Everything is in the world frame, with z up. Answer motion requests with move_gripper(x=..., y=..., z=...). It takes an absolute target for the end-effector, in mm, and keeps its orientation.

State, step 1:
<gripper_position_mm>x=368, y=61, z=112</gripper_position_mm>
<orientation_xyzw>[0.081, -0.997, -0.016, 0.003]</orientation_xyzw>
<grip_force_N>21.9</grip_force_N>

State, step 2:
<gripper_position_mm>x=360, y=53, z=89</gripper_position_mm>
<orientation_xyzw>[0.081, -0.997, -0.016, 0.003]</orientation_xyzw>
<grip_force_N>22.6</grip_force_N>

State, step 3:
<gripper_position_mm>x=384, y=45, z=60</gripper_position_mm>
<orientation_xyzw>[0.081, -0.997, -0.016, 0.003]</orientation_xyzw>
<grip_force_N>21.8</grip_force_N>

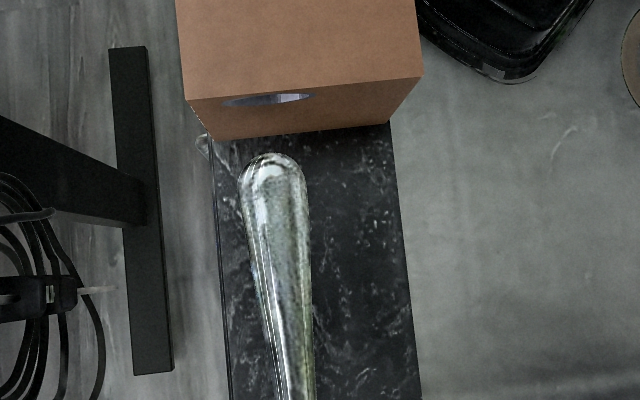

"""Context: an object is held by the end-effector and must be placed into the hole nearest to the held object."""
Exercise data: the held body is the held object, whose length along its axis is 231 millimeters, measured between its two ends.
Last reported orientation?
[0.081, -0.997, -0.016, 0.003]
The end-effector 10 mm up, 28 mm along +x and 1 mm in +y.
move_gripper(x=412, y=46, z=70)
